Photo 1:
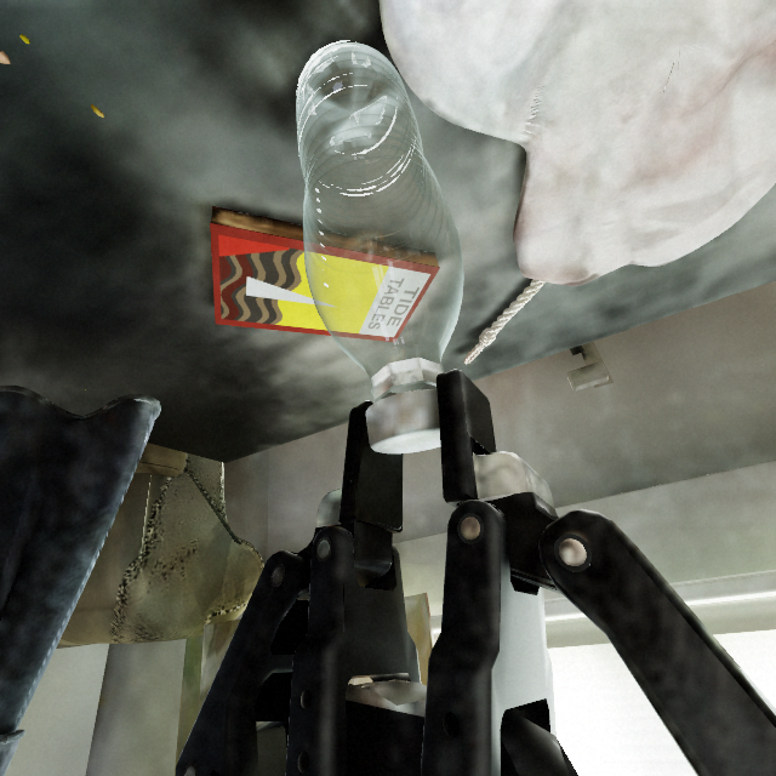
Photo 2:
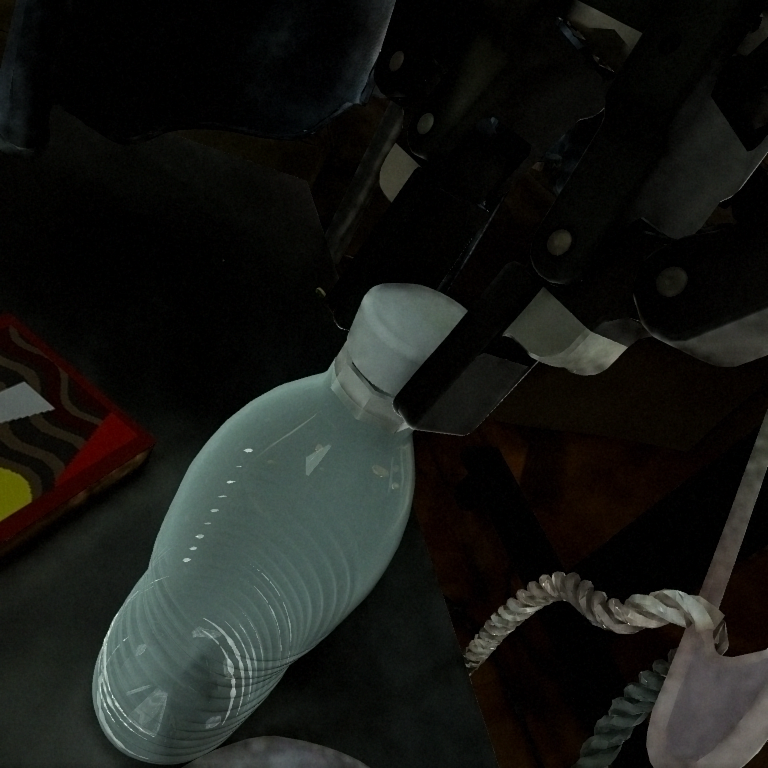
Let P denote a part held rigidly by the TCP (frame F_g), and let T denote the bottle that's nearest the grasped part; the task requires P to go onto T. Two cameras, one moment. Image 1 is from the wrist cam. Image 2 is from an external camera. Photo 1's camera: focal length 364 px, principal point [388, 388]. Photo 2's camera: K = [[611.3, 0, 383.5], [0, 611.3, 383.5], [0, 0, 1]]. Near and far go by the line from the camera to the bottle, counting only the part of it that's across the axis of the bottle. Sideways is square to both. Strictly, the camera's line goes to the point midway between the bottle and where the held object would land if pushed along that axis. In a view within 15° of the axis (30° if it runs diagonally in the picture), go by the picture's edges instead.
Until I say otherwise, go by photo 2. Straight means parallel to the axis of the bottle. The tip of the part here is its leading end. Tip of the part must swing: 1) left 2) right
1
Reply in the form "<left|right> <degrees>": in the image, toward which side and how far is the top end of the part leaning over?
left 6.6
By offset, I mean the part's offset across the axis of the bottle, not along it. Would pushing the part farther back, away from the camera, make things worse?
Yes
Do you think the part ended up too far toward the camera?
No
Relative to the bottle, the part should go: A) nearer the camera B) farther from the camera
A
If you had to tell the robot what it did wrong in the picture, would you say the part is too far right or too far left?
I'd say it's too far right.
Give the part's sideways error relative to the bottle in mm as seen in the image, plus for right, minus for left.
+2 mm
